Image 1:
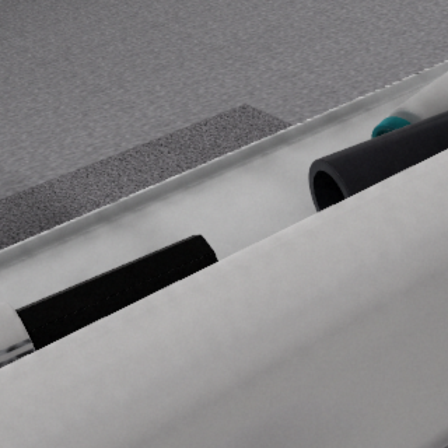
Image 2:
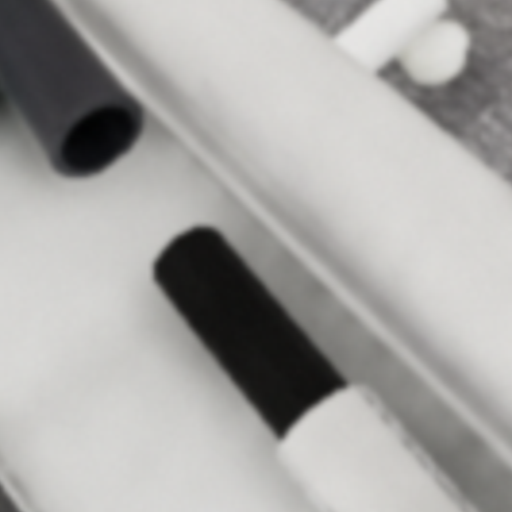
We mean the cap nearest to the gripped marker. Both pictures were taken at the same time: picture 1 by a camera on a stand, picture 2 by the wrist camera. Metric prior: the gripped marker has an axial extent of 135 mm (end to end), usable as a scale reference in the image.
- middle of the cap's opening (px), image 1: (333, 202)
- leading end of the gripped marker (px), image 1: (208, 263)
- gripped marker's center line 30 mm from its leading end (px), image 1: (68, 325)
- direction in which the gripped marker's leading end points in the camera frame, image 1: [0.81, -0.37, 0.46]
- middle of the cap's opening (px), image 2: (97, 137)
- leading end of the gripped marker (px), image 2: (185, 254)
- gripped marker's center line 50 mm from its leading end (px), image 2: (369, 478)
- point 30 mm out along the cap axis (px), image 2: (181, 250)
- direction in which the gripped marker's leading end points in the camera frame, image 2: [-0.60, -0.65, 0.46]
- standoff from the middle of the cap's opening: 30.2 mm
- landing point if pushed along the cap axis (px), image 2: (100, 141)
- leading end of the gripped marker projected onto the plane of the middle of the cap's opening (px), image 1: (334, 209)

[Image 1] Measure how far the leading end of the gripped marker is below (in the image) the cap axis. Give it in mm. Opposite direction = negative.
1.5

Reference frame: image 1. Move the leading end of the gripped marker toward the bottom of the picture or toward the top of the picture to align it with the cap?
up

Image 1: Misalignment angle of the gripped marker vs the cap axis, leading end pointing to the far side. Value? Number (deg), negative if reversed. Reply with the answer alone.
1
